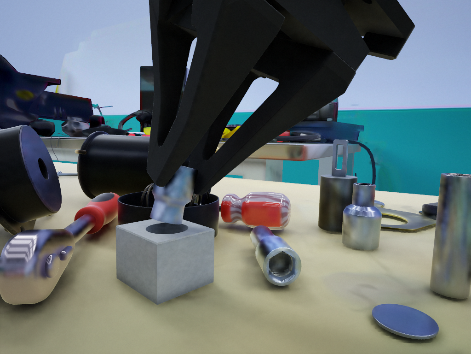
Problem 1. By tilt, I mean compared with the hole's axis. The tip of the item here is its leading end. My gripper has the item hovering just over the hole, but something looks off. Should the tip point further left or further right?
Further right.
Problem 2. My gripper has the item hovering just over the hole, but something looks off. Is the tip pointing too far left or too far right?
Too far left.
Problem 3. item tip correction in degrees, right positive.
14
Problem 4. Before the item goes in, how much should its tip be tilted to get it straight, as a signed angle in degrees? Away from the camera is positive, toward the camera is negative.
+6°
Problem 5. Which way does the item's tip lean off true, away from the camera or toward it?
Toward
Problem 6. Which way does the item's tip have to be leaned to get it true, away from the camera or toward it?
Away
